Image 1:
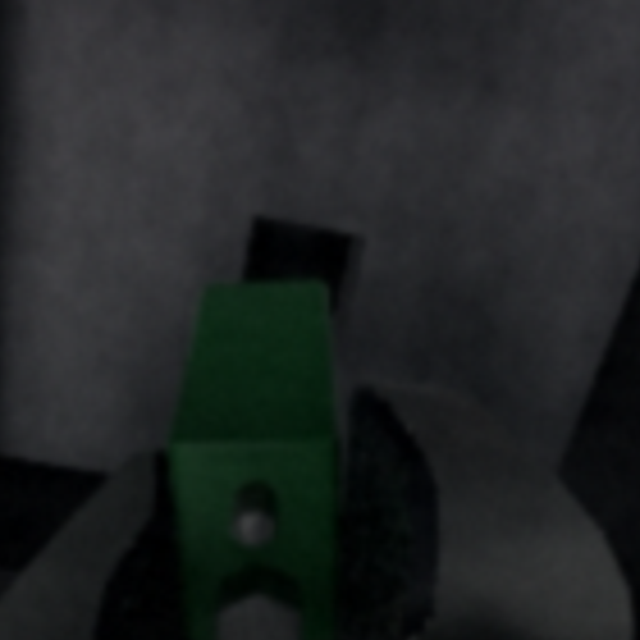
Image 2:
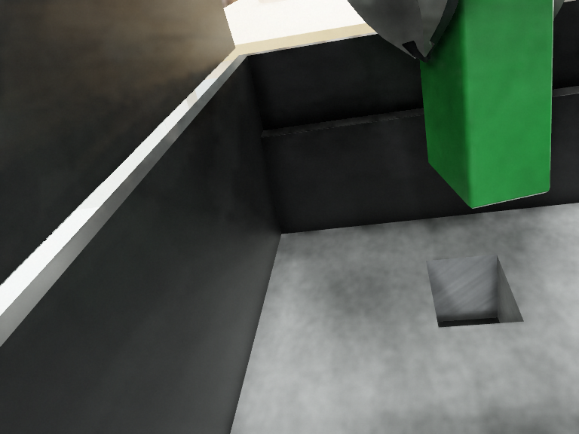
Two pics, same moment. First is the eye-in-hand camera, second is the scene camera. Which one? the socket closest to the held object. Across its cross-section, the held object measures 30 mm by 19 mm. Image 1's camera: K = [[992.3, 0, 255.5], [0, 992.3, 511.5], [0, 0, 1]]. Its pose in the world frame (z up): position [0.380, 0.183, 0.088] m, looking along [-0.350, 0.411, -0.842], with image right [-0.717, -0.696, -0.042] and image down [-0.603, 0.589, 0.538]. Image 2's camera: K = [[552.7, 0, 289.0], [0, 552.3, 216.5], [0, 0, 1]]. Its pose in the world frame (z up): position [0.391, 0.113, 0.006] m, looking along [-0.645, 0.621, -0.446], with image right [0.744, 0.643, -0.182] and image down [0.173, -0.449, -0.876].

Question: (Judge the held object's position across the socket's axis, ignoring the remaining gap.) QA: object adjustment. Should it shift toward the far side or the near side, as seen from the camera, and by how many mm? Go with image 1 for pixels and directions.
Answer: Far side, 2.7 mm
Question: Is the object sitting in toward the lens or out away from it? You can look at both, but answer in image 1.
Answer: in
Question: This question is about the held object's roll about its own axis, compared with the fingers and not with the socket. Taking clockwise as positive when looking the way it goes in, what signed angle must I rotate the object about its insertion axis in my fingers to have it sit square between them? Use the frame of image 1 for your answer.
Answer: 2°
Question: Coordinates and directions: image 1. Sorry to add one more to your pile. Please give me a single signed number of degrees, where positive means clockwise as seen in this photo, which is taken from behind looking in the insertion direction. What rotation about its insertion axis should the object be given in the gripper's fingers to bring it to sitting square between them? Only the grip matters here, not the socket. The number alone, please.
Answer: 2
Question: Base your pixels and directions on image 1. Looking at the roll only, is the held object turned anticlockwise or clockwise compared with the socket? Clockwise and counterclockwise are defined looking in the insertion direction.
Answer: anticlockwise
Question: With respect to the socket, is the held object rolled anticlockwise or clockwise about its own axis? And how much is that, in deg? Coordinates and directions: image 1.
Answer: anticlockwise, 12 degrees
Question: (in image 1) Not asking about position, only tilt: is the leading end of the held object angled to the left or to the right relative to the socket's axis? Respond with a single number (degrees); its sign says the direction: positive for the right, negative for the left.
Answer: -1
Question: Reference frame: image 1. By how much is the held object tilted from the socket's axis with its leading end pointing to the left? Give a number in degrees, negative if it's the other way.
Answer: 1
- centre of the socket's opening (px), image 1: (293, 308)
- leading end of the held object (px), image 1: (267, 371)
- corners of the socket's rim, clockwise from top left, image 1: (252, 214), (368, 235), (329, 394), (224, 375)
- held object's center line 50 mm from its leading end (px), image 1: (258, 552)
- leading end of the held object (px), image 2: (483, 178)
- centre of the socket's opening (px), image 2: (469, 288)
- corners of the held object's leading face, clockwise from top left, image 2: (427, 165), (495, 150), (552, 193), (469, 212)
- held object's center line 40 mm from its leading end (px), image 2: (477, 10)
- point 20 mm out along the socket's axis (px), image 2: (467, 226)
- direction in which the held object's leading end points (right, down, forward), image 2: [0.19, 0.87, 0.45]
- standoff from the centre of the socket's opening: 34.5 mm
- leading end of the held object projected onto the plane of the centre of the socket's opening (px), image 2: (487, 291)
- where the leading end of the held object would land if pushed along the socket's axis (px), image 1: (273, 294)
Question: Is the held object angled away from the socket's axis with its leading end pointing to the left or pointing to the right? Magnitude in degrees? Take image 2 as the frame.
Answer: right, 1 degree
